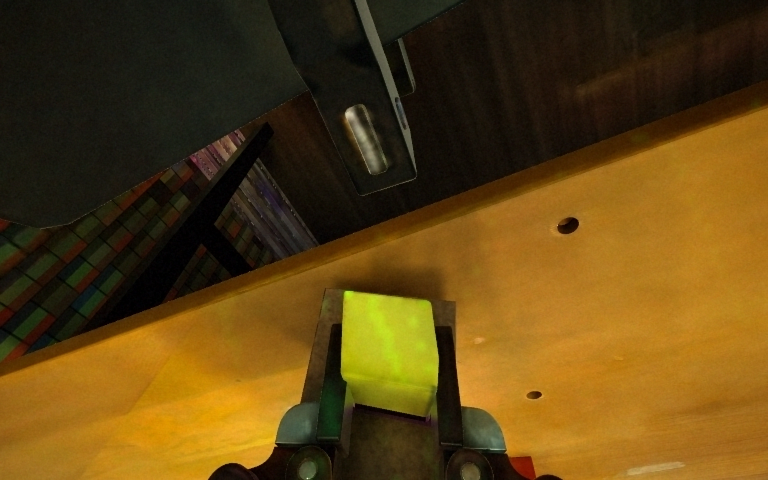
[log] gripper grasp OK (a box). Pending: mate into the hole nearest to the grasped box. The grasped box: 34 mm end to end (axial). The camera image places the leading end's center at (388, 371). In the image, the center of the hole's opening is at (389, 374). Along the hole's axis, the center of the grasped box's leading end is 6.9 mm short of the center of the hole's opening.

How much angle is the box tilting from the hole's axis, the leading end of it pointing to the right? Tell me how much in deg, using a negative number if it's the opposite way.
+1

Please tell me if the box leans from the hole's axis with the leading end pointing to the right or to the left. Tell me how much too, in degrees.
Right, 1 deg

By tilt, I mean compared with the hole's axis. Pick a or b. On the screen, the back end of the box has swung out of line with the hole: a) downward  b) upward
b

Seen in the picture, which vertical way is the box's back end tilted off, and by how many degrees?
Up, 4°
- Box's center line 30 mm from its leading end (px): (387, 341)
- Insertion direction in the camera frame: [0.01, 0.53, 0.85]
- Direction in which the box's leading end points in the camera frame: [0.02, 0.59, 0.81]
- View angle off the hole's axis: 13 deg
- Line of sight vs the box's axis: 17 deg
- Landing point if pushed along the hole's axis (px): (388, 375)
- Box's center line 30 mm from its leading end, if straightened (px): (388, 348)
